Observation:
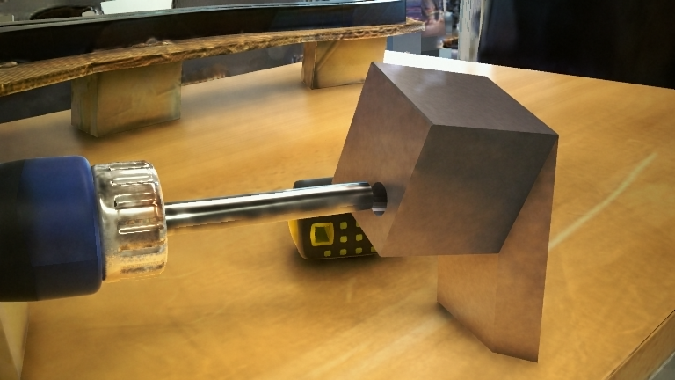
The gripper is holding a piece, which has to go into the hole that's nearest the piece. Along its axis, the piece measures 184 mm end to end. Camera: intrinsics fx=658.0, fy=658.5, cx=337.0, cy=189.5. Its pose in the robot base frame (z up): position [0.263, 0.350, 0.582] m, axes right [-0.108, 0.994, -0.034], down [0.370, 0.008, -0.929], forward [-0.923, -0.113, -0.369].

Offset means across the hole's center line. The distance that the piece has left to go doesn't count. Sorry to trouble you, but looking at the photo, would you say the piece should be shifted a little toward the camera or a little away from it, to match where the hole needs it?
toward

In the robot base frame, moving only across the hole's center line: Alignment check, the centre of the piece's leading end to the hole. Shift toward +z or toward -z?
+z

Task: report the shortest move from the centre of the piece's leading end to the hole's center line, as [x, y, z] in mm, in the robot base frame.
[4.1, 2.7, 0.7]

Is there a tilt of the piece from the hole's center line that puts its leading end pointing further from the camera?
no

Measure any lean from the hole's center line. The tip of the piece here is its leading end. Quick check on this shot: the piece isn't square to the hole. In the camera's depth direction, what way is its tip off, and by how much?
Toward the camera, 4°

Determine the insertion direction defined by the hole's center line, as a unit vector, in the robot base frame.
[-0.52, 0.83, -0.22]

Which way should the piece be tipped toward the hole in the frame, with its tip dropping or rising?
dropping

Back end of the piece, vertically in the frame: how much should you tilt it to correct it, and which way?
6°, up
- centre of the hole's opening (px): (378, 198)
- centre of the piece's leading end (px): (367, 195)

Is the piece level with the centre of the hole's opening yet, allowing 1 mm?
yes
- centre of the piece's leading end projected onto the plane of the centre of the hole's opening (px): (369, 195)
